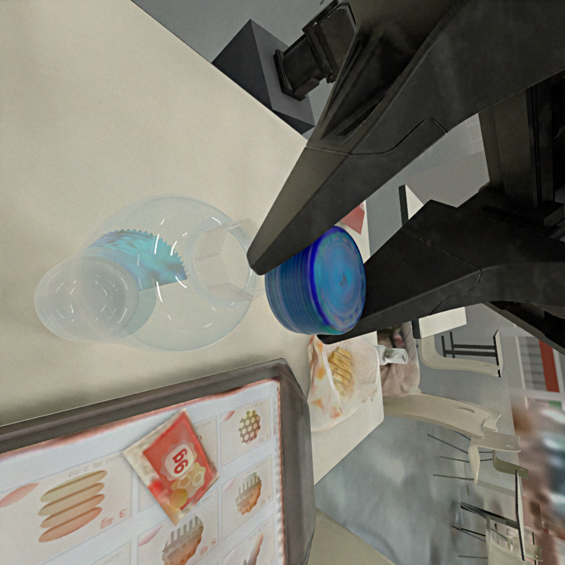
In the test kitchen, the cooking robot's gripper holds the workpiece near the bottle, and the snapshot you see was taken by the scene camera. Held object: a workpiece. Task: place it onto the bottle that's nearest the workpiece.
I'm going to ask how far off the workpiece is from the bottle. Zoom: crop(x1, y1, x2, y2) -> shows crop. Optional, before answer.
crop(170, 140, 390, 360)
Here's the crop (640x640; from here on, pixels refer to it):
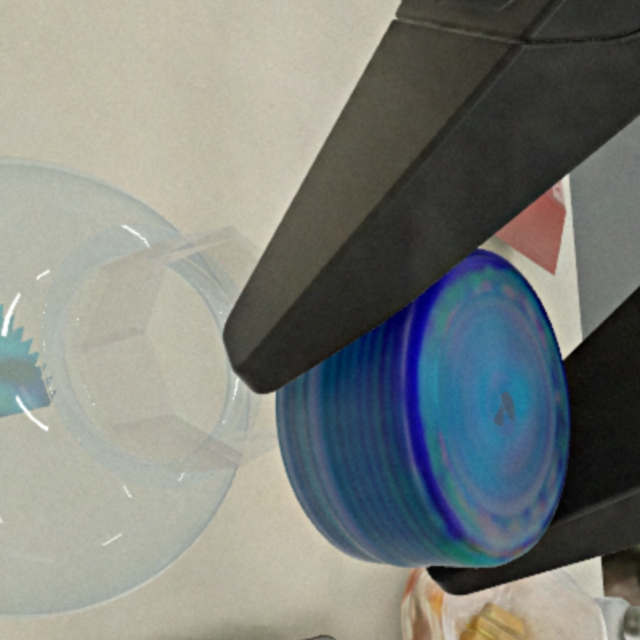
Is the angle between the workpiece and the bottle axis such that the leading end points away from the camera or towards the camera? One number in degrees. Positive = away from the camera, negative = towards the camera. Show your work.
If it were straight, the workpiece would be seen about 54° from end-on
It's seen about 51° from end-on
Its back end leans 54 - 51 = 3° towards the camera, so its leading end points away from the camera
Answer: 3
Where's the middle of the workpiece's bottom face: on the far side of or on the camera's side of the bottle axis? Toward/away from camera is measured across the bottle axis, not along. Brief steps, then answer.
Leading end at [379, 415], bottle at [237, 344]
Gap along the axis ≈ 11.8 mm
Pushed straight on, it lands at [302, 427]
Its miss has a component of 47.2 px away from the camera
Scale that way ≈ 5.94 px/mm
Offset = 47.2 / 5.94 = 7.9 mm
Answer: far side
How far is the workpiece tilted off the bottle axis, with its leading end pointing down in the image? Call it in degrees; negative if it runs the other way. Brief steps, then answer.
Leading end at [379, 415]
10 mm back along its center line: [454, 408]
If it were straight, that would be at [456, 404]
The difference has a component of 3.1 px down in the image
At about 9.72 px/mm, that's 3.1 / 9.72 = 0.3 mm
Its back end leans asin(0.3 / 10) = 2° that way, so its leading end points up in the image
Answer: -2
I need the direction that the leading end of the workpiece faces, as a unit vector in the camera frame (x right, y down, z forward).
[-0.72, 0.08, 0.69]
